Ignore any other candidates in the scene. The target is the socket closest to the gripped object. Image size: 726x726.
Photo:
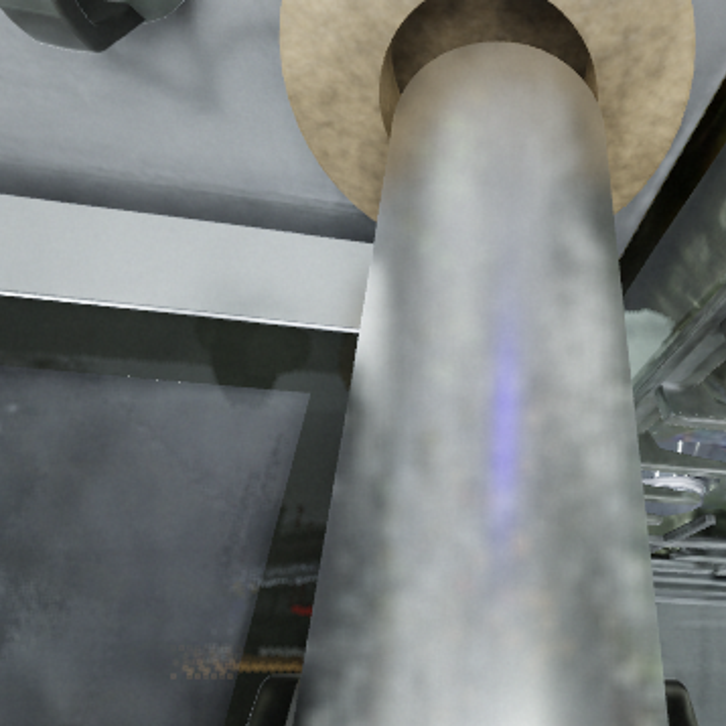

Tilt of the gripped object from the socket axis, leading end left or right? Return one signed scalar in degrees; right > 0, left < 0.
1

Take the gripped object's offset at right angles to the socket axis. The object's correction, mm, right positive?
-3.7 mm

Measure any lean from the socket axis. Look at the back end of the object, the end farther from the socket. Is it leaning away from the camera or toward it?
Away

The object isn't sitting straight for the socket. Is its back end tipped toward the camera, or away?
Away

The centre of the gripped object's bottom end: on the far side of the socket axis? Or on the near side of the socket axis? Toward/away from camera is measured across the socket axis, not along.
Far side

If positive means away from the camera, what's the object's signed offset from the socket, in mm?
+7.9 mm
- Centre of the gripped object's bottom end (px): [498, 146]
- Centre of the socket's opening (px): [488, 113]
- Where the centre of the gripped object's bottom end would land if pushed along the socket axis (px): [498, 135]
